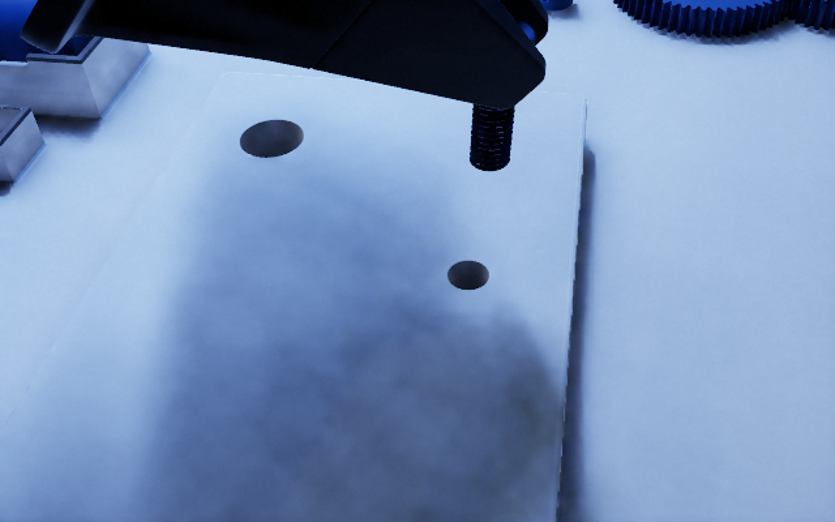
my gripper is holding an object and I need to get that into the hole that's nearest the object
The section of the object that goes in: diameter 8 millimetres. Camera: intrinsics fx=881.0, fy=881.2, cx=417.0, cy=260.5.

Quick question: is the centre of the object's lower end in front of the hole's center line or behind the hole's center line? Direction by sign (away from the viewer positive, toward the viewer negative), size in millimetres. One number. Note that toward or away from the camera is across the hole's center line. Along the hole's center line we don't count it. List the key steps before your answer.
Bottom at [489, 160], hole at [468, 274]
Gap along the axis ≈ 28.3 mm
Pushed straight in, it lands at [487, 262]
Its miss has a component of 12.8 px away from the viewer
Scale that way ≈ 3.17 px/mm
Offset = 12.8 / 3.17 = 4.0 mm
Final answer: 4.0
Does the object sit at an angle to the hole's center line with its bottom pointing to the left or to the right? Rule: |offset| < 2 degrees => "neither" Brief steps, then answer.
Bottom at [489, 160]
10 mm back along its center line: [492, 118]
If it were straight, that would be at [490, 118]
The difference has a component of 2.6 px to the right
At about 5.22 px/mm, that's 2.6 / 5.22 = 0.5 mm
Its upper end leans asin(0.5 / 10) = 3° that way, so its bottom points to the left
Final answer: Left
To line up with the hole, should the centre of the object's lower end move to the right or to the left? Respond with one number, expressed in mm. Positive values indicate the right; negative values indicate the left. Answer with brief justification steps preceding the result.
Bottom at [489, 160], hole at [468, 274]
Gap along the axis ≈ 28.3 mm
Pushed straight in, it lands at [487, 262]
Its miss has a component of 18.8 px to the right
Scale that way ≈ 4.54 px/mm
Offset = 18.8 / 4.54 = 4.1 mm
Final answer: -4.1
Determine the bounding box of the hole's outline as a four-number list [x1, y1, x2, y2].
[447, 260, 489, 289]
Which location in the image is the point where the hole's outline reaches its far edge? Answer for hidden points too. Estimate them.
[468, 260]
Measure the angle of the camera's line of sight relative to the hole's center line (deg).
45 degrees
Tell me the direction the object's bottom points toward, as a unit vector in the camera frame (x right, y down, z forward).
[-0.01, 0.72, 0.69]
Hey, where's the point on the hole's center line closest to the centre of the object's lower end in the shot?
[468, 172]
